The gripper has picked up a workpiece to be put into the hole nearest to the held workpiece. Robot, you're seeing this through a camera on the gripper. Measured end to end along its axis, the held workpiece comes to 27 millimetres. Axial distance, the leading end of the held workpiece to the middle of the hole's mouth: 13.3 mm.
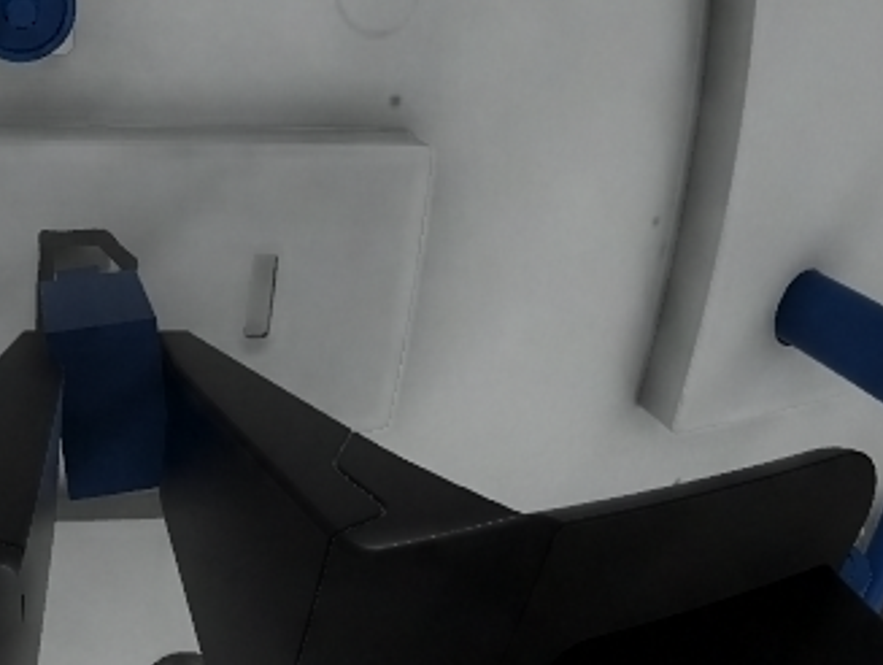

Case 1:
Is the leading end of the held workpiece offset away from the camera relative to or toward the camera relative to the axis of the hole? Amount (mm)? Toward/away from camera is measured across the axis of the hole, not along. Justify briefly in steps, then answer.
Leading end at (90,324), hole at (85,303)
Gap along the axis ≈ 13.3 mm
Pushed straight in, it lands at (80,287)
Its miss has a component of 16.3 px toward the camera
Scale that way ≈ 6.1 px/mm
Offset = 16.3 / 6.1 = 2.7 mm
Answer: Toward, 2.7 mm
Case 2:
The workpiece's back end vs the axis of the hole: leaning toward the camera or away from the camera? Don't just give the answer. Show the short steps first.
If it were straight, the workpiece would be seen about 25° from end-on
It's seen about 22° from end-on
Its back end leans 25 - 22 = 3° toward the camera, so its leading end points away from the camera
Answer: Toward
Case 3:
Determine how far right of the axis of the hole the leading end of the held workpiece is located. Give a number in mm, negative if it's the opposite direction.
-0.1
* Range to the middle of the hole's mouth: 13.9 cm
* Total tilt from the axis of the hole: 3°
